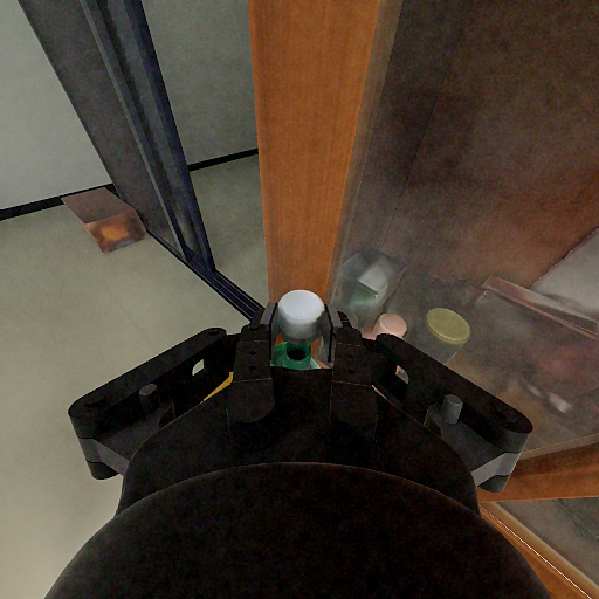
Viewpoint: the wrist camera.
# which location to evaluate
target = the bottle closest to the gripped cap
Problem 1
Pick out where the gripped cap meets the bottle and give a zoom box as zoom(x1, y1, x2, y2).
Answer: zoom(230, 270, 350, 390)
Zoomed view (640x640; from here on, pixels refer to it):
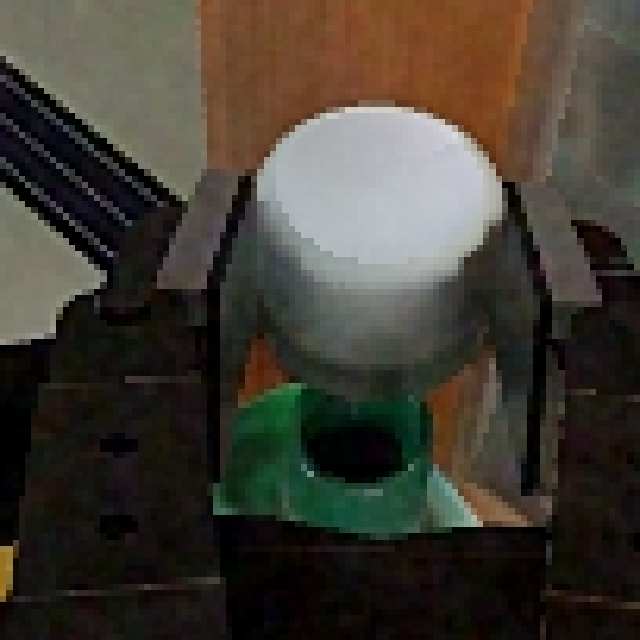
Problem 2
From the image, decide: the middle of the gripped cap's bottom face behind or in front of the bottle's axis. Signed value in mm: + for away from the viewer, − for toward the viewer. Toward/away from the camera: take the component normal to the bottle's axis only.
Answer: 2.3
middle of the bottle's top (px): [361, 427]
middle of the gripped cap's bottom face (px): [373, 303]
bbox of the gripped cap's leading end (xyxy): [257, 216, 488, 402]
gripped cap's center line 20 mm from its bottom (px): [379, 203]
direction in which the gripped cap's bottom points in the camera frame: [-0.03, 0.69, 0.72]
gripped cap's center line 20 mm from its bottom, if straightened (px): [381, 207]
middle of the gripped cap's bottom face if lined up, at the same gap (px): [370, 317]
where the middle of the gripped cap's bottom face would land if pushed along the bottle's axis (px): [363, 413]
